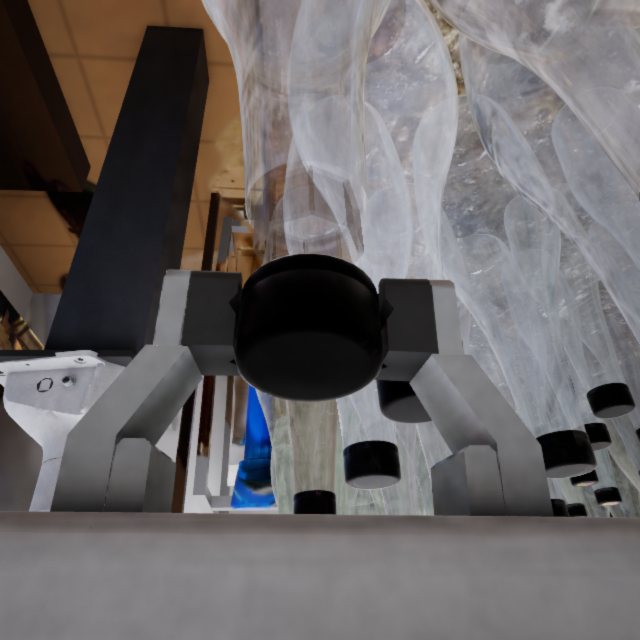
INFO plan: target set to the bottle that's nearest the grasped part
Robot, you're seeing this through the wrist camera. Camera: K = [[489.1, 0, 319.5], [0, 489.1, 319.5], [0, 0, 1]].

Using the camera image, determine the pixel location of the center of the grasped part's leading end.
[309, 301]

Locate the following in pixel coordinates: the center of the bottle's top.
[309, 251]

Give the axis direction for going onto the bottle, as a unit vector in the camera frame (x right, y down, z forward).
[-0.04, -0.83, 0.56]

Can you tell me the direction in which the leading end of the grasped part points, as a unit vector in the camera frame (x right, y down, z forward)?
[-0.01, -0.79, 0.62]

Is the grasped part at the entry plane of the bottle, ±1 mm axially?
No

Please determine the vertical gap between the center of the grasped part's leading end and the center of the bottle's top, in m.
0.0095 m

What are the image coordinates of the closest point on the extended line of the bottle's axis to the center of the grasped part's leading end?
[310, 284]

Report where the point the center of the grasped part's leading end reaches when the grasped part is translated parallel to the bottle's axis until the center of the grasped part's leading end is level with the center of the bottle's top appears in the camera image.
[308, 268]

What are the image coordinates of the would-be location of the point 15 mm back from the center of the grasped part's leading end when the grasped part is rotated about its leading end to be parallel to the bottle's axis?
[311, 360]

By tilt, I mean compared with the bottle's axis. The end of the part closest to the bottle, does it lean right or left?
It leans right.

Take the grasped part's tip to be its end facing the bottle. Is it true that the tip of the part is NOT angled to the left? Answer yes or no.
yes

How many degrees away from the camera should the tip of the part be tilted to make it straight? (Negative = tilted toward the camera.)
-4°

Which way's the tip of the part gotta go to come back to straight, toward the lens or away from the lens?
Toward

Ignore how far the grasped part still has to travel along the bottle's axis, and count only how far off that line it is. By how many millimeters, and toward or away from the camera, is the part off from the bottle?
6.1 mm away from the camera.

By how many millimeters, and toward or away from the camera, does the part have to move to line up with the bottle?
6.1 mm toward the camera.
